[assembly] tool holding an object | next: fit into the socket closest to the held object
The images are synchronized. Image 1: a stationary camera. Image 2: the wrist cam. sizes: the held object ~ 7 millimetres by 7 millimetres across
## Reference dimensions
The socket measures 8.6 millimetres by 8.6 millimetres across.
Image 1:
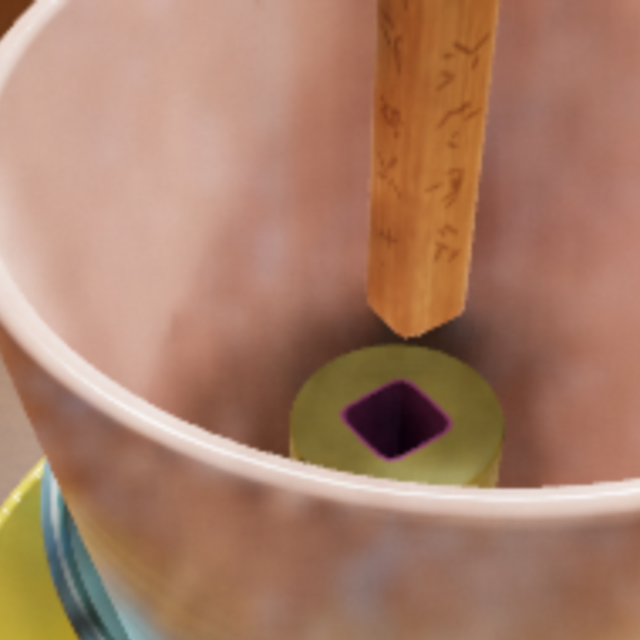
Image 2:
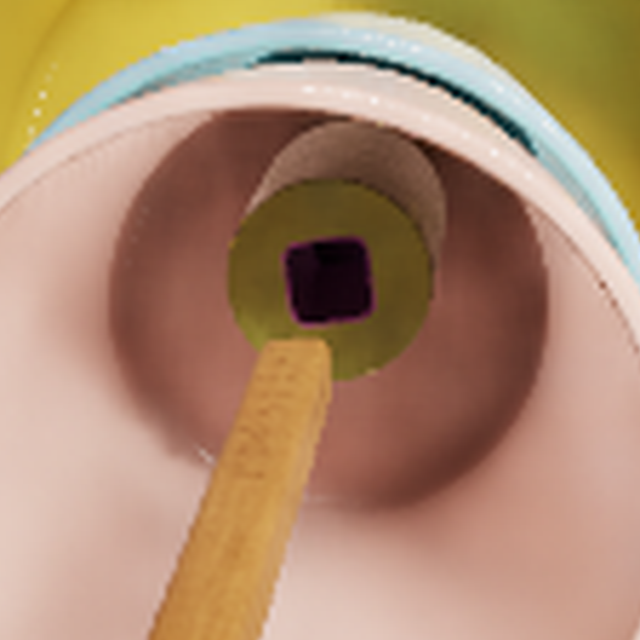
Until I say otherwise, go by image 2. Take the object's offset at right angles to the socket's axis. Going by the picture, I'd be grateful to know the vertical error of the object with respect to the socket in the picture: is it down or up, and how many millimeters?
Down, 4.5 mm
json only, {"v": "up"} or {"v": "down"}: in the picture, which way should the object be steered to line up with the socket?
{"v": "up"}
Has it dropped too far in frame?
Yes
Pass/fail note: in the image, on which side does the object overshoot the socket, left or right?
Left
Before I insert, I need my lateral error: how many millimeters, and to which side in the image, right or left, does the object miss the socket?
1.6 mm, left
